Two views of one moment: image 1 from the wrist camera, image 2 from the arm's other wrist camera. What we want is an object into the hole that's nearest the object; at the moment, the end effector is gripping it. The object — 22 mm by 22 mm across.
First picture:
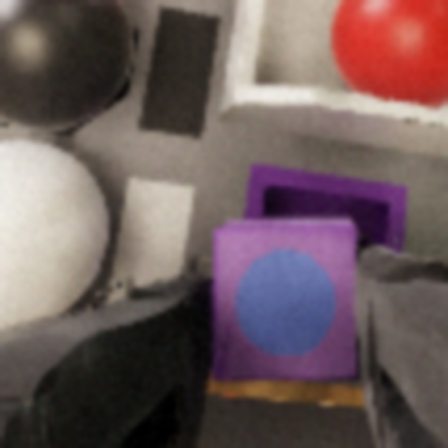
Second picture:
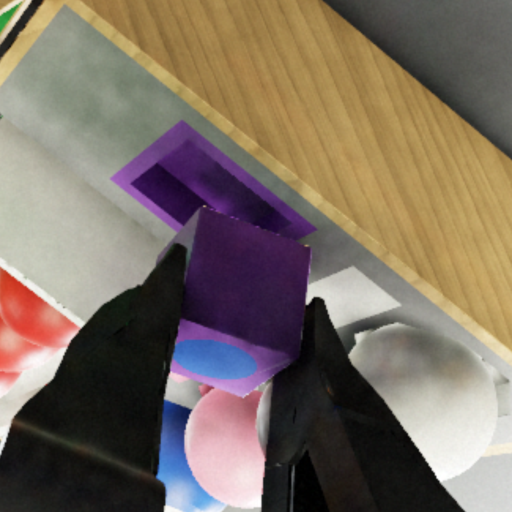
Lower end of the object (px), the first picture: (290, 284)
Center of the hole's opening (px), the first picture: (321, 261)
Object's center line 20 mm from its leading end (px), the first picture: (286, 300)
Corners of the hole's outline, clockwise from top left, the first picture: (266, 183), (391, 203), (378, 341), (245, 324)
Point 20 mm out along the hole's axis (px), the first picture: (354, 263)
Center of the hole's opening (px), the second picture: (207, 202)
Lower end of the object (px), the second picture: (232, 250)
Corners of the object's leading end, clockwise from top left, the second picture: (201, 203), (314, 246), (260, 293), (157, 254)
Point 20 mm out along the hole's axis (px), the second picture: (160, 283)
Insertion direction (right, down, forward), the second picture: [0.47, -0.69, 0.54]
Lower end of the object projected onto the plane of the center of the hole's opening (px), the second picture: (249, 219)
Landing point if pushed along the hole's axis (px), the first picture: (280, 282)
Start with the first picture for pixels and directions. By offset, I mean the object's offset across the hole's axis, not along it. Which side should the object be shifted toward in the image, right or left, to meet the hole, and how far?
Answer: Right, 7.9 mm
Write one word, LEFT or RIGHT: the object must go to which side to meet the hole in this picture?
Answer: RIGHT
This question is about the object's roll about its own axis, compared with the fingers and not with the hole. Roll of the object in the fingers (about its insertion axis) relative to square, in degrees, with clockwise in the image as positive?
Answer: 2.2°
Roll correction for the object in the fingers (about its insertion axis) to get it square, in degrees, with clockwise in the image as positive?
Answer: -2.2°
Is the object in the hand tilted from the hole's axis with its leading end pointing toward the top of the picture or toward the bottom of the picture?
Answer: Up
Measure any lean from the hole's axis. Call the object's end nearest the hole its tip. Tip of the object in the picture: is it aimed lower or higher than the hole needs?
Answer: higher
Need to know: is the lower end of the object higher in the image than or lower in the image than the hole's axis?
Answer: Lower
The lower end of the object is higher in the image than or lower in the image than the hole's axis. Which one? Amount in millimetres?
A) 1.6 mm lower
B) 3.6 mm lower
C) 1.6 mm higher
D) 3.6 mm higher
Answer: B
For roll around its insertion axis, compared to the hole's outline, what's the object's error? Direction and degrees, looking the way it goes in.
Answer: Counterclockwise 9.1°
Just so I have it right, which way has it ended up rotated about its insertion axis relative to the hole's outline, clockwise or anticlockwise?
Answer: Anticlockwise
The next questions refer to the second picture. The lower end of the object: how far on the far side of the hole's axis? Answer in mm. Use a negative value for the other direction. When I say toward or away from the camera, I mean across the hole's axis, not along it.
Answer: -2.2
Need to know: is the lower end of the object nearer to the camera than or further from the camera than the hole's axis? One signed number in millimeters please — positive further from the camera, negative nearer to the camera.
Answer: -2.2
